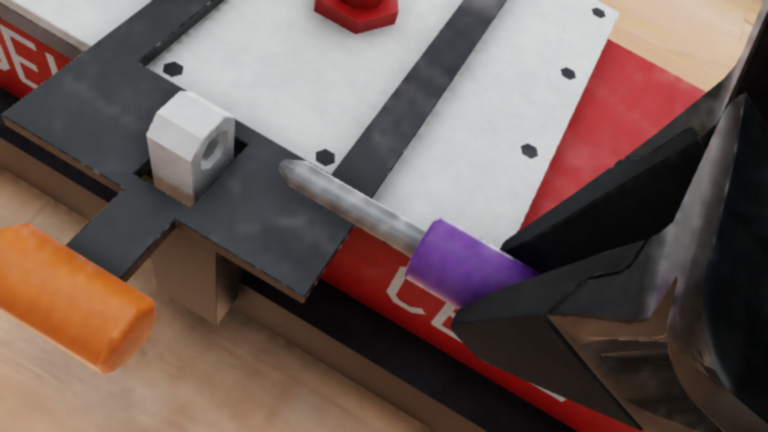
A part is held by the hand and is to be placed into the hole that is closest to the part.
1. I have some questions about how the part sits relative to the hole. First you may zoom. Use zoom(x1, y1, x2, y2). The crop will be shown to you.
zoom(170, 40, 430, 300)
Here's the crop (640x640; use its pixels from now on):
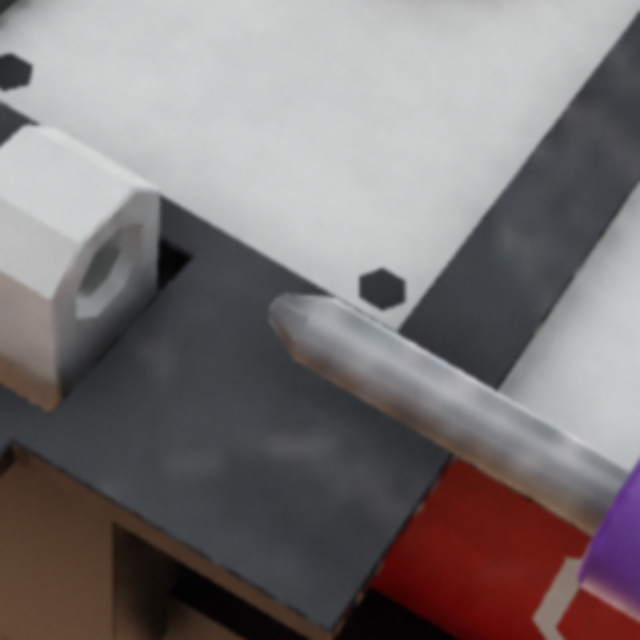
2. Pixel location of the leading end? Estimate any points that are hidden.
(275, 306)
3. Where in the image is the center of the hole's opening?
(109, 270)
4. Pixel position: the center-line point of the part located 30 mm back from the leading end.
(572, 478)
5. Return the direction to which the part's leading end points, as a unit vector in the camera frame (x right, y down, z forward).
[-0.86, -0.50, 0.12]
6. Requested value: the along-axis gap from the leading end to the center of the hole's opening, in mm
16.7 mm
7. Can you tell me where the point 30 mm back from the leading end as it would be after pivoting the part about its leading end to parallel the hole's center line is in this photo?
(572, 481)
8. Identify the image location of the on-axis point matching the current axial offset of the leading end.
(263, 361)
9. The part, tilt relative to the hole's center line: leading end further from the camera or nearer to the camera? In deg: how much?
further, 3°
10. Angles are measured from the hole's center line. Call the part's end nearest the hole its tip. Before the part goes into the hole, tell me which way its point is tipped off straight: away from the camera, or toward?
Away
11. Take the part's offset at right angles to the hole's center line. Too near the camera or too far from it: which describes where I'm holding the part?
Too near the camera.
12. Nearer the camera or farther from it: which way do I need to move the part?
Farther from it.
